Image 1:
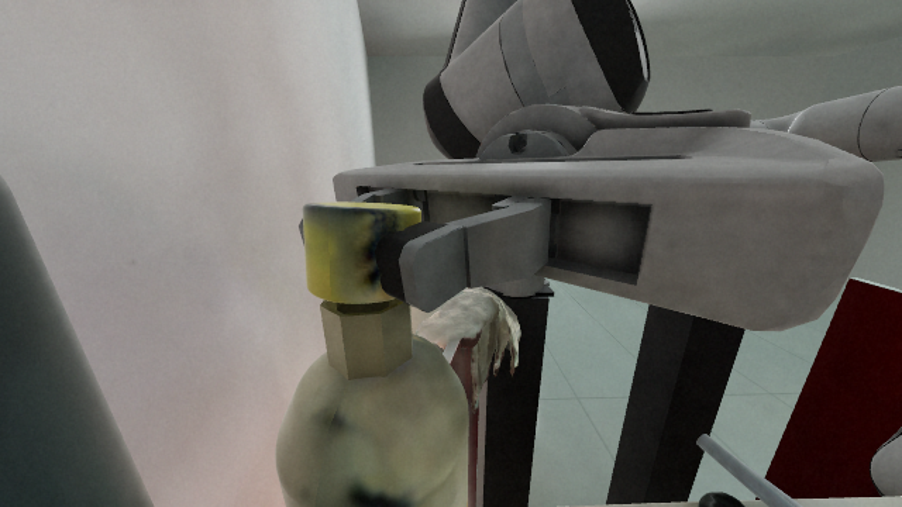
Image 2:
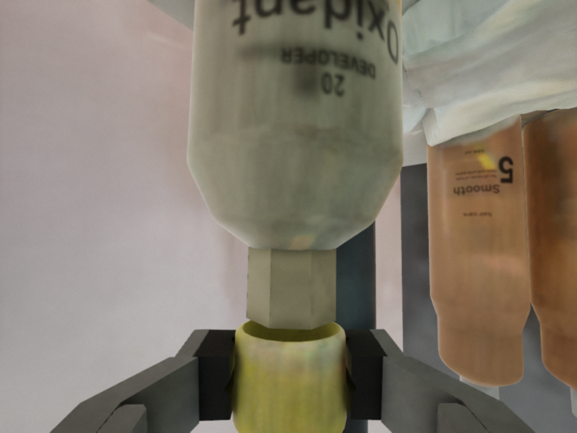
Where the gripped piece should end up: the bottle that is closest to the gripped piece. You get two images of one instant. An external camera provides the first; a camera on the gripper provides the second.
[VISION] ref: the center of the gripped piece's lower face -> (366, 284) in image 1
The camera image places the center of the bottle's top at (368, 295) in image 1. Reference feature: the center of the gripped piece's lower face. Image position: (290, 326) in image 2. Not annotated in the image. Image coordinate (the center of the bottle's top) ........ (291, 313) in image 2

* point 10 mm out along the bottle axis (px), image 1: (365, 265)
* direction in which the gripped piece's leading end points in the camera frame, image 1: [-0.05, 0.97, 0.22]
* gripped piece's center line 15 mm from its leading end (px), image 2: (289, 378)
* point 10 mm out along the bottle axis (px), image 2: (290, 346)
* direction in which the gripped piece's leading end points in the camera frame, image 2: [0.01, -0.99, 0.16]
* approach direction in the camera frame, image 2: [0.02, -1.00, 0.07]
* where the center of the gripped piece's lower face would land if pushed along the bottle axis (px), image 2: (290, 313)
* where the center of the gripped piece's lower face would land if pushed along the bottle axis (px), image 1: (367, 294)
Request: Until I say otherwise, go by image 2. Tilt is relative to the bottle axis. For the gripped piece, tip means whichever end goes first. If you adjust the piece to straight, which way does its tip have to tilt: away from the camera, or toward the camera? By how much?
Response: Toward the camera, 5 degrees
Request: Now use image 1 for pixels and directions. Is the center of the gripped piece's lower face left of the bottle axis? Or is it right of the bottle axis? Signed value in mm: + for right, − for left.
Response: -0.1
